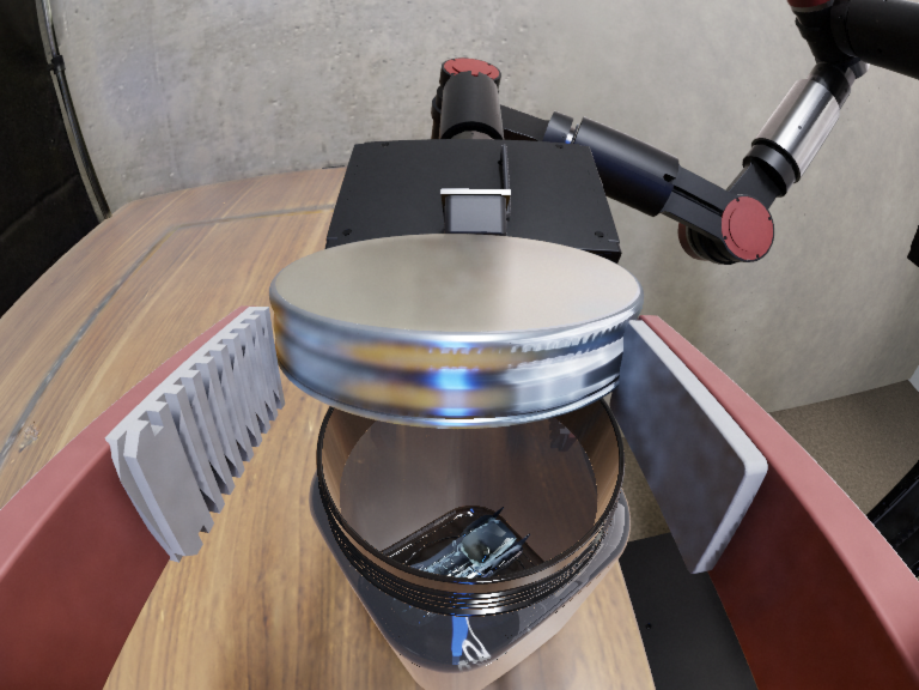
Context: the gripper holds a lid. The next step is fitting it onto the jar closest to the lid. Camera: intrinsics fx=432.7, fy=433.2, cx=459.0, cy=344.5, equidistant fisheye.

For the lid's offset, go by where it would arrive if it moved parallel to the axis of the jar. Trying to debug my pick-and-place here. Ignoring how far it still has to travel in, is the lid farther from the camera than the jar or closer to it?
Farther
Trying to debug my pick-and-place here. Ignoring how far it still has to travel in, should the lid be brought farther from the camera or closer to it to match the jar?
Closer
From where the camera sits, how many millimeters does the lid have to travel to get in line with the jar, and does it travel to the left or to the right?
3.7 mm, to the right
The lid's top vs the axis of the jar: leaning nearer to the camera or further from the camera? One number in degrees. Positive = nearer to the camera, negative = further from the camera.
-15
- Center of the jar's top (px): (471, 433)
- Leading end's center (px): (458, 329)
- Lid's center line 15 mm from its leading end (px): (459, 266)
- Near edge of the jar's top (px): (469, 585)
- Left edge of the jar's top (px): (318, 426)
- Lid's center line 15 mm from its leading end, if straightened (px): (459, 273)
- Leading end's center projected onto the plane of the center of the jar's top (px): (457, 390)
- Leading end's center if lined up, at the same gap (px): (474, 371)
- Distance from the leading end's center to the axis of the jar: 15.1 mm
